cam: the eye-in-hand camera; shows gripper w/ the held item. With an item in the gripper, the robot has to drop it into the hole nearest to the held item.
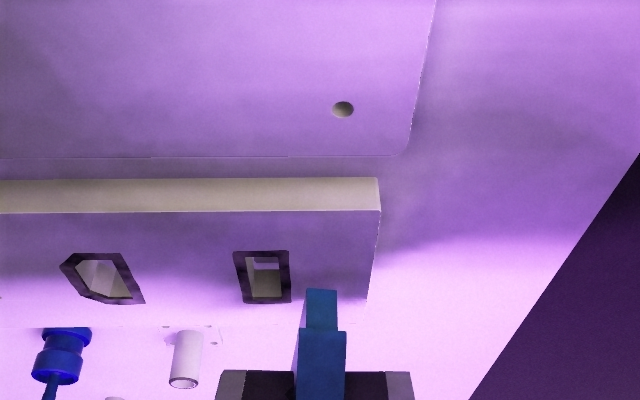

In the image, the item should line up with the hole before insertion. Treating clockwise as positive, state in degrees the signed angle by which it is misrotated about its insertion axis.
+8°
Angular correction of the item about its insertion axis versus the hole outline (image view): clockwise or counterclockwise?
counterclockwise
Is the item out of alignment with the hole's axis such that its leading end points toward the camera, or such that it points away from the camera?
Away
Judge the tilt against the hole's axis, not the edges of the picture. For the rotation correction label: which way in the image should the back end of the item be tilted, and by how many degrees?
Right, 2°
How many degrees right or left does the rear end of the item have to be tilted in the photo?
2° right.
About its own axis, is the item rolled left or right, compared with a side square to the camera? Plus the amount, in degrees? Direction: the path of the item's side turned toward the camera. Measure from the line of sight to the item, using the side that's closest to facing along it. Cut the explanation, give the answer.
Right, 7°
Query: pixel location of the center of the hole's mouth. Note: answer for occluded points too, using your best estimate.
(264, 279)
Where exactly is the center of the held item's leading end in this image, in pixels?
(315, 314)
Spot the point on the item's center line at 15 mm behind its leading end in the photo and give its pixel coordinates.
(315, 377)
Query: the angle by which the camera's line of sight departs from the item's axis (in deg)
56°
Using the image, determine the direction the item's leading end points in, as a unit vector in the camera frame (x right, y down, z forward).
[0.00, -0.69, 0.73]
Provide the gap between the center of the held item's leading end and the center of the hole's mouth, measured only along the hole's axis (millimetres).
8.9 mm
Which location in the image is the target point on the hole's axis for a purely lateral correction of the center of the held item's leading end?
(262, 314)
